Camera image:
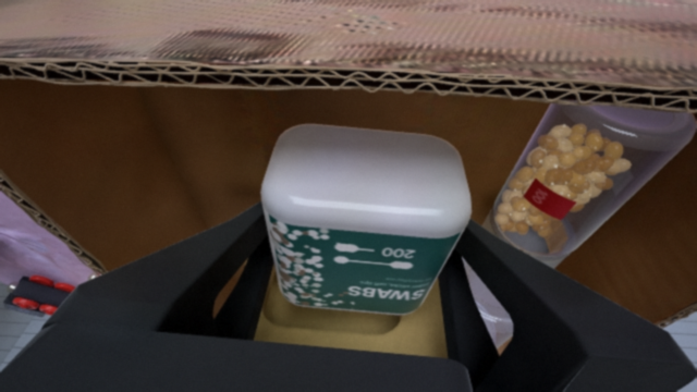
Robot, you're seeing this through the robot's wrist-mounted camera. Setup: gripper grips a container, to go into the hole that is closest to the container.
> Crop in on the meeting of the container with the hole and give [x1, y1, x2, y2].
[210, 52, 550, 392]
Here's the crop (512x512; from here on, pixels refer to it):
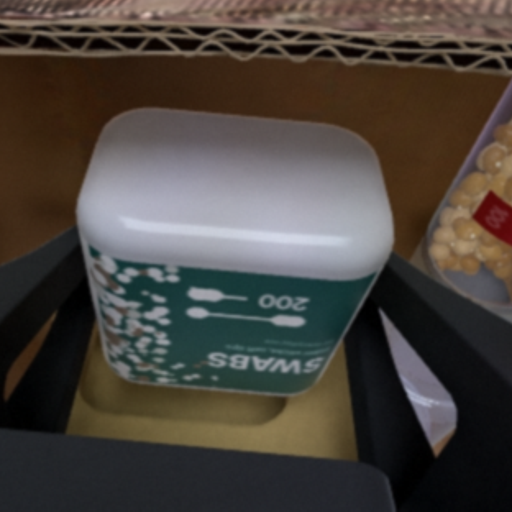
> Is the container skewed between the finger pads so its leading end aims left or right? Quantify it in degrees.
0°
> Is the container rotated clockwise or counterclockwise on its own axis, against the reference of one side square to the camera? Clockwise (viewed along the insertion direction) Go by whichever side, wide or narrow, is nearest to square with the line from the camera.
Counterclockwise
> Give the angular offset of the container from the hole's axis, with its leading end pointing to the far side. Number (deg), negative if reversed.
-1
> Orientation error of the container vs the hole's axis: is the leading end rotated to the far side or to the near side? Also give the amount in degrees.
1° to the near side
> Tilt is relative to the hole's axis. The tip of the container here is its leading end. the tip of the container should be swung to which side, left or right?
right
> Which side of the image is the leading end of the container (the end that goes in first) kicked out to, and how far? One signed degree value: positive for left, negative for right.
3°
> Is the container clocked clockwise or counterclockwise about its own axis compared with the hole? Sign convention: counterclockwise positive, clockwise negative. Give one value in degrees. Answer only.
1
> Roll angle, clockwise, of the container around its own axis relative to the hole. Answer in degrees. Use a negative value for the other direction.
-1
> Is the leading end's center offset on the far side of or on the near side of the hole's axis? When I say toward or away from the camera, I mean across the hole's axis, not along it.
Far side
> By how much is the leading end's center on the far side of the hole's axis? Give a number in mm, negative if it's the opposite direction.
3.5
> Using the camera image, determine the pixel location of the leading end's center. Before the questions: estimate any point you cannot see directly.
(215, 322)
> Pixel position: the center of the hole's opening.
(186, 350)
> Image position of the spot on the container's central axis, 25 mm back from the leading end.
(223, 273)
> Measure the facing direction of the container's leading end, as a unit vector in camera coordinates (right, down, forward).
[-0.07, 0.66, 0.75]
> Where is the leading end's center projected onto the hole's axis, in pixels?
(185, 333)
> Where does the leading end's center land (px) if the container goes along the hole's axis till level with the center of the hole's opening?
(214, 339)
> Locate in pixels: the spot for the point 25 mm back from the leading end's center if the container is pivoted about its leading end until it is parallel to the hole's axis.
(217, 275)
